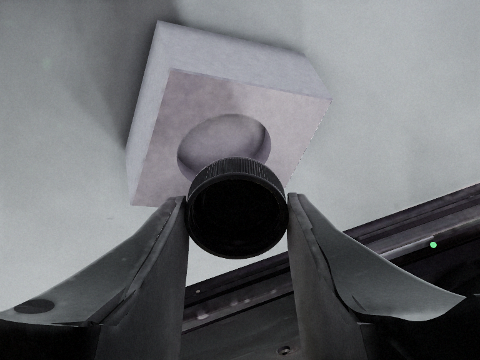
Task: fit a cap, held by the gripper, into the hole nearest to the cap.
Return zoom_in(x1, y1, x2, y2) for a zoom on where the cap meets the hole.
zoom_in(120, 100, 310, 290)
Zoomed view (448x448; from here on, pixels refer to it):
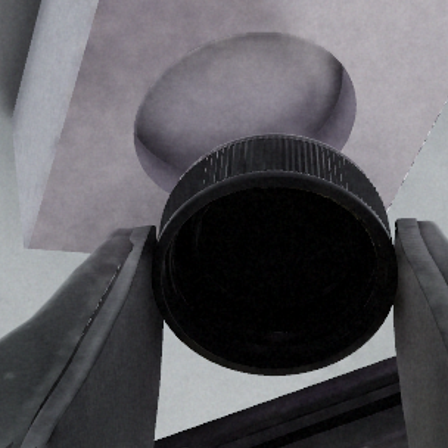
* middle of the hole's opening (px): (246, 125)
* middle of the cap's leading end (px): (274, 226)
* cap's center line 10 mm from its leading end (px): (274, 270)
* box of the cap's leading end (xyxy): [164, 128, 384, 313]
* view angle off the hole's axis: 42°
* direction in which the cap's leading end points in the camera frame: [-0.01, -0.52, 0.85]
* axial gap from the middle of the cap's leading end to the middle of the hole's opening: 18.7 mm
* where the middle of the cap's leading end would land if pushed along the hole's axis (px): (245, 134)
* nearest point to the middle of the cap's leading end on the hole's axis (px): (276, 217)
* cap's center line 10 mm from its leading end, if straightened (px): (292, 281)
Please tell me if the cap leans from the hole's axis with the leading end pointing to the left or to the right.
right
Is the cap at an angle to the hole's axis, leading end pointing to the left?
no
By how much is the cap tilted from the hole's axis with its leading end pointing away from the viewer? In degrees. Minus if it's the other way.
15
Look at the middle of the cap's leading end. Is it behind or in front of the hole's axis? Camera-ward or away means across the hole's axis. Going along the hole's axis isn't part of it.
behind
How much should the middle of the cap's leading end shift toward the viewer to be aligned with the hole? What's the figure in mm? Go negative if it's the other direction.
1.5
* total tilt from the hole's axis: 18°
